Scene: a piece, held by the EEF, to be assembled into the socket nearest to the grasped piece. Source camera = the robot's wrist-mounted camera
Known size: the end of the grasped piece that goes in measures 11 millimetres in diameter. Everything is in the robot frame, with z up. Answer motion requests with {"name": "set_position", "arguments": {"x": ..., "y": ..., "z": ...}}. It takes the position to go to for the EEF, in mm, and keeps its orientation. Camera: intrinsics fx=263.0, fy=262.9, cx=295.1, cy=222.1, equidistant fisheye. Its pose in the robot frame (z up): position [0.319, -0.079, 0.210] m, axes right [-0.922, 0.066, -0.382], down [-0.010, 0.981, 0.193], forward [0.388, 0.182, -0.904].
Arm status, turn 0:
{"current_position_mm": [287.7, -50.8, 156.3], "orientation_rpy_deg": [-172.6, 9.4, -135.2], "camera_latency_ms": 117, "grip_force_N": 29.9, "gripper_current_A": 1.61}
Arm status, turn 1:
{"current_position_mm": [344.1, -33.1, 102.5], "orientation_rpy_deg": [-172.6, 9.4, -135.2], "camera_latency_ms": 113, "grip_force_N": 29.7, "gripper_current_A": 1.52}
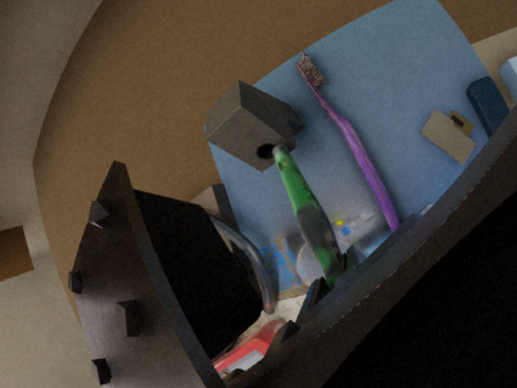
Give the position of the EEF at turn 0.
[287.7, -50.8, 156.3]
